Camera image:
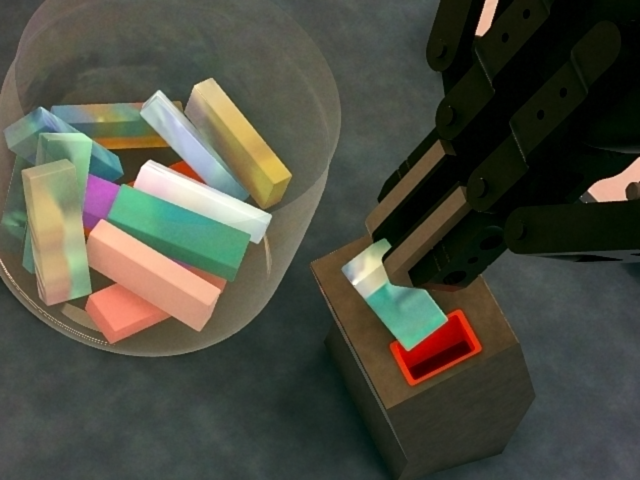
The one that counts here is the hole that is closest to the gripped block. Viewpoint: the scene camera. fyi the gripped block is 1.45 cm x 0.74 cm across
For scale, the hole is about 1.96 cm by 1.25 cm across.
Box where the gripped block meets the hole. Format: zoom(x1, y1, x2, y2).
zoom(310, 220, 520, 430)
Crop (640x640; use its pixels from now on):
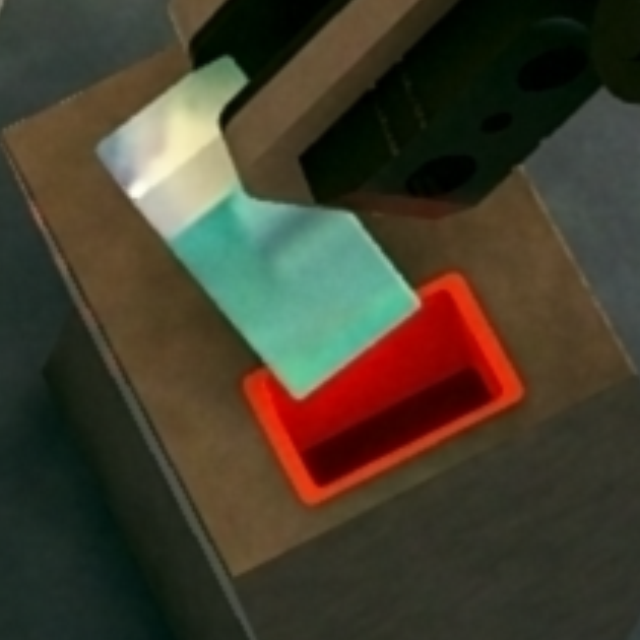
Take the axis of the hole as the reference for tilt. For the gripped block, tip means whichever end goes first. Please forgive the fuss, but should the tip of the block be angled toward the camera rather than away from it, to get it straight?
No
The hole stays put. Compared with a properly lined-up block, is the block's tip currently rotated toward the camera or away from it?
The tip is rotated 7° toward the camera.
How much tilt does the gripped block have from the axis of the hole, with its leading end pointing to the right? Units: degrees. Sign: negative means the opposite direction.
+10
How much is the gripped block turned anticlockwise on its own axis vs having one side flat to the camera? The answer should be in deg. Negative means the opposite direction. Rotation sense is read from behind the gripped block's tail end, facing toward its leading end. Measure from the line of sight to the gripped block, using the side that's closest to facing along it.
-1
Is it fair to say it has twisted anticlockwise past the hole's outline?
Yes
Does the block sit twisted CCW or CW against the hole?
It sits twisted 8° CCW.
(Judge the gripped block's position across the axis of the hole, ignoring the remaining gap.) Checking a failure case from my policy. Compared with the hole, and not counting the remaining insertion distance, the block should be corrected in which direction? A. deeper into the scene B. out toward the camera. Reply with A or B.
B
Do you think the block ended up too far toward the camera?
No
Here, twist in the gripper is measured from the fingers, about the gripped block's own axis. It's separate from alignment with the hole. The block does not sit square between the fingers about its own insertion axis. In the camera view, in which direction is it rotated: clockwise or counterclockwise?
Counterclockwise
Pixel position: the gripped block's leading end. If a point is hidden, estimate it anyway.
(341, 328)
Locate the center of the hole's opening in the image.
(382, 387)
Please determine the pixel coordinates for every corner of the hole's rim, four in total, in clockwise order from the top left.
(259, 381), (447, 286), (506, 394), (317, 490)
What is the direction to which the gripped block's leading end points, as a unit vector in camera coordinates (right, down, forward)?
[0.37, 0.46, 0.81]
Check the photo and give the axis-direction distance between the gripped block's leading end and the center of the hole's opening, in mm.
8
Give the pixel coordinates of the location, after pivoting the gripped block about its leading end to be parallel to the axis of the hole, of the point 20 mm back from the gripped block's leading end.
(307, 240)
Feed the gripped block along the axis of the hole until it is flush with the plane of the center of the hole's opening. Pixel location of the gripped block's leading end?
(353, 361)
